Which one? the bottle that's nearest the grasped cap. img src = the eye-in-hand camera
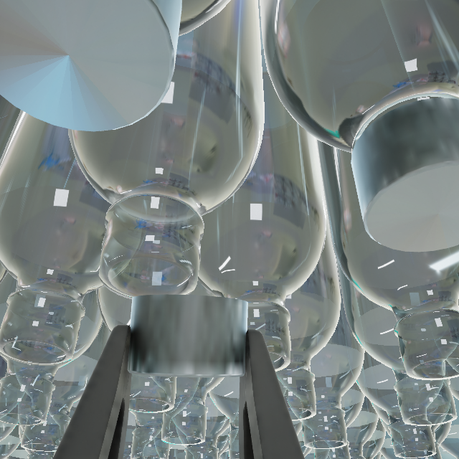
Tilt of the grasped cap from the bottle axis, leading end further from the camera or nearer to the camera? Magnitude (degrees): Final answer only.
22 deg nearer
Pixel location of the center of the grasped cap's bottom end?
[190, 300]
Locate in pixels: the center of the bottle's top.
[148, 279]
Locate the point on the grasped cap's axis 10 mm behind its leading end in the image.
[188, 343]
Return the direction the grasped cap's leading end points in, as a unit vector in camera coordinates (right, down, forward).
[0.03, -0.97, 0.24]
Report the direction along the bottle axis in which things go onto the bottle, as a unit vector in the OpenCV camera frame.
[0.00, -0.81, 0.59]
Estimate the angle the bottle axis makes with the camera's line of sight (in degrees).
60
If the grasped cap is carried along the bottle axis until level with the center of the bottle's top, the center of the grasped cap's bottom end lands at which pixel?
[191, 281]
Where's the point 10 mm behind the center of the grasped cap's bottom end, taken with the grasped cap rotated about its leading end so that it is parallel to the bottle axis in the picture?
[188, 339]
